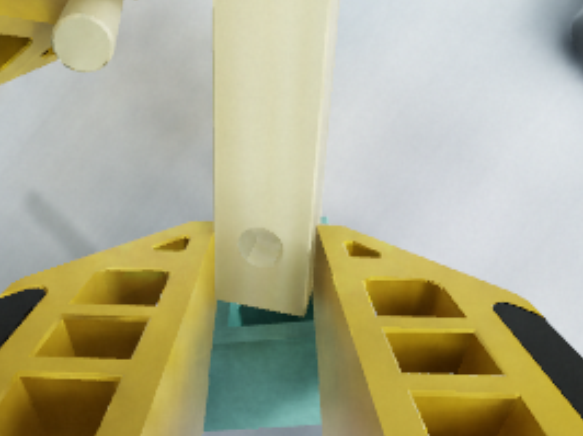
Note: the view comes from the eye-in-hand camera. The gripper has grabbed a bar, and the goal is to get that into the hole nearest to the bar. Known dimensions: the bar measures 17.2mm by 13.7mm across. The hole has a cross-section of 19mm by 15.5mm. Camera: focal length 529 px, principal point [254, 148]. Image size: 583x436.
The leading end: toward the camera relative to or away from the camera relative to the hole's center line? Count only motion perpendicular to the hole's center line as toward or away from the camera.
toward
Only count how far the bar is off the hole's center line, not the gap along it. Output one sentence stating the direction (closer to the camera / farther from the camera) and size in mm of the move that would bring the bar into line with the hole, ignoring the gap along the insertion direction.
Move it 9 mm farther from the camera.
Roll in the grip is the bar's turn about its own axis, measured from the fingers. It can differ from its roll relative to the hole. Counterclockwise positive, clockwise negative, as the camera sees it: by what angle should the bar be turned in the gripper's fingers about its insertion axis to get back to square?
12.9°
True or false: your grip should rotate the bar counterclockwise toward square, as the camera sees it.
True
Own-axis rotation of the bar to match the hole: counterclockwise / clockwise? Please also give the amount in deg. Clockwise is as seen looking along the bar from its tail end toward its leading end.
12.8° counterclockwise
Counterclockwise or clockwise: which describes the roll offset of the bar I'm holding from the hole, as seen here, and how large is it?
Clockwise, 12.8°.
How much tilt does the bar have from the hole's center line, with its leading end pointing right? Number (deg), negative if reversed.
-9.1
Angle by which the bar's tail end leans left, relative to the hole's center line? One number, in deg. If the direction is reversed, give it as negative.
-9.1
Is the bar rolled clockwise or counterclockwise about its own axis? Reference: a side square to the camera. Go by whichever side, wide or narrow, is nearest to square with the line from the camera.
clockwise
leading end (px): [266, 286]
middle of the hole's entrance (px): [273, 297]
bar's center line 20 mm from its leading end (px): [270, 196]
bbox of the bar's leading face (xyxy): [213, 258, 316, 318]
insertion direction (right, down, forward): [0.13, 0.89, 0.44]
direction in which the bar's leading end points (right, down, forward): [-0.02, 0.91, 0.41]
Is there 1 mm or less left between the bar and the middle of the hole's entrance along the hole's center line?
no
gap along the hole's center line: 11 mm
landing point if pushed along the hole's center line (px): [273, 327]
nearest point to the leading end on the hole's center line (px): [267, 257]
